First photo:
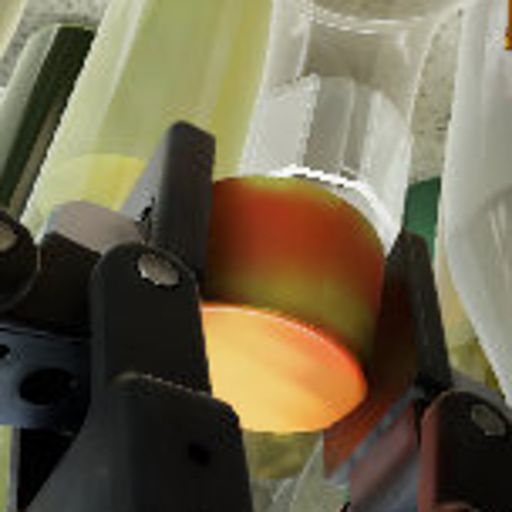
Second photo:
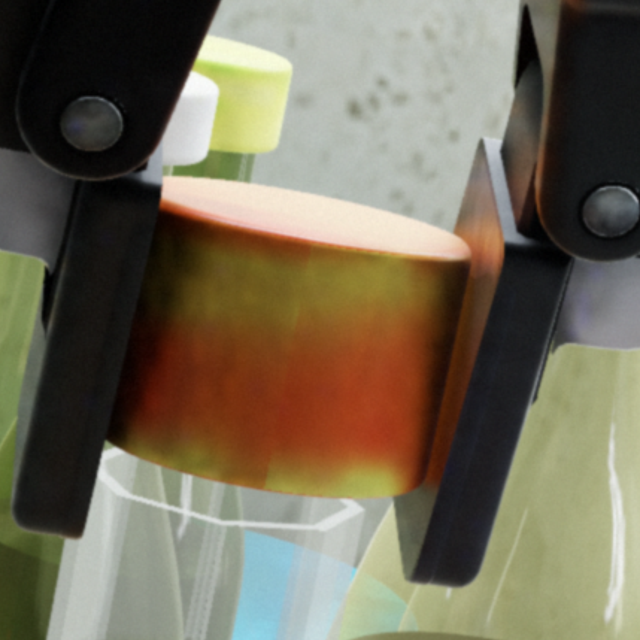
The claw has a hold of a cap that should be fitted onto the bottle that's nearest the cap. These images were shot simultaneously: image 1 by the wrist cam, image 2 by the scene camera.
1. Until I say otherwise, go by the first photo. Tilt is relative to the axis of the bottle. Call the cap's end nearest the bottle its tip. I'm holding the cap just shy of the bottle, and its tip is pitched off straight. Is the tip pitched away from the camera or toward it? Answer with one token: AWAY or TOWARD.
TOWARD
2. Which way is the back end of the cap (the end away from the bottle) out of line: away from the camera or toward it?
Away from the camera
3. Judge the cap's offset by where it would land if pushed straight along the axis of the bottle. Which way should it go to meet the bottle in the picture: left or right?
Right
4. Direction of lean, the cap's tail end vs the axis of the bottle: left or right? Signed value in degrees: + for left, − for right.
1
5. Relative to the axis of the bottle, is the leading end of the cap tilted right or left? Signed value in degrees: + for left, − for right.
-1
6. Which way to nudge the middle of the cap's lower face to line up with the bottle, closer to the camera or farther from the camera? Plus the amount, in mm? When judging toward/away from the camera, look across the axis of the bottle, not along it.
Closer, 1.6 mm
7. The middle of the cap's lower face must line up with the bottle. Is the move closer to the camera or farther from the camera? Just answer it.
Closer
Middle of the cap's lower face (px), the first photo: (279, 242)
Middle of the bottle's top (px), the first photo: (310, 228)
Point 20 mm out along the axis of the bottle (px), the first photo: (287, 339)
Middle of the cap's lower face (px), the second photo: (258, 454)
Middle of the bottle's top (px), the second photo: (224, 485)
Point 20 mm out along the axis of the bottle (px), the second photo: (265, 272)
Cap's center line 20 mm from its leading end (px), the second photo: (299, 241)
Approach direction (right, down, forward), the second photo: [-0.22, 0.96, 0.18]
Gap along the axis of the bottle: 2.6 mm
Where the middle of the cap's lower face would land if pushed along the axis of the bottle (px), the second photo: (253, 481)
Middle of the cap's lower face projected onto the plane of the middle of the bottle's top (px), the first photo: (282, 229)
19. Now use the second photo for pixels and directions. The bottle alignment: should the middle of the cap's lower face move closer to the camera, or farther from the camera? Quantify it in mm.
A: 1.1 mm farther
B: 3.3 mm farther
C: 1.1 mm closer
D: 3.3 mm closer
D
